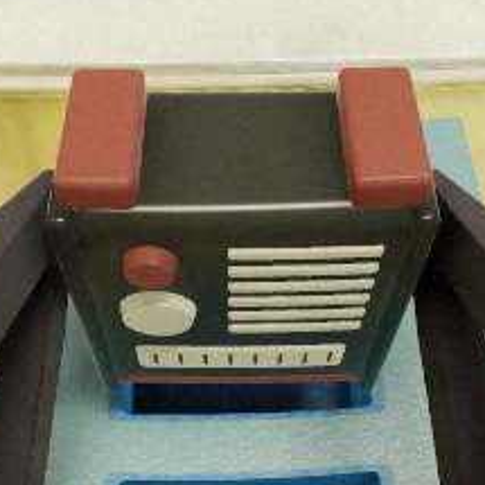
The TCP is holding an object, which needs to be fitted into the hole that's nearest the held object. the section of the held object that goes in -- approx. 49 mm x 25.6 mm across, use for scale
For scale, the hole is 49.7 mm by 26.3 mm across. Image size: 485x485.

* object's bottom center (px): (239, 338)
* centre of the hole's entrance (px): (245, 353)
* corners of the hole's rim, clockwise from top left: (125, 296), (358, 291), (372, 406), (120, 414)
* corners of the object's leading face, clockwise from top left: (117, 281), (359, 279), (371, 393), (107, 395)
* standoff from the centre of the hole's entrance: 12.3 mm
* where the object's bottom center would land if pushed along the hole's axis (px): (237, 358)
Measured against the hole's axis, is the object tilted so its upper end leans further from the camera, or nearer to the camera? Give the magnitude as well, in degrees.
further, 4°
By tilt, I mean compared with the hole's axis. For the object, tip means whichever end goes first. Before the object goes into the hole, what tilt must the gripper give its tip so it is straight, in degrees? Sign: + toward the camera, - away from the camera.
-4°
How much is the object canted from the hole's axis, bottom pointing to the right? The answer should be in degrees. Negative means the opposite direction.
2
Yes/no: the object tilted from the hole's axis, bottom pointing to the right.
yes
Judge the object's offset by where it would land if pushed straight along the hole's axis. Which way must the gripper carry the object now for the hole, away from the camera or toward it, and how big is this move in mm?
Away from the camera, 1.4 mm.
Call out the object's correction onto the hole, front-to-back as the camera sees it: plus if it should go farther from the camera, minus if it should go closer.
+1.4 mm
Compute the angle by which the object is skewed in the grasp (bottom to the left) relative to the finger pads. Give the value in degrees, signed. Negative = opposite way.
0
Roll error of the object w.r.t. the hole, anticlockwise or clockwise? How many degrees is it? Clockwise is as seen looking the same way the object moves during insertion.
clockwise, 1°
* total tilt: 4°
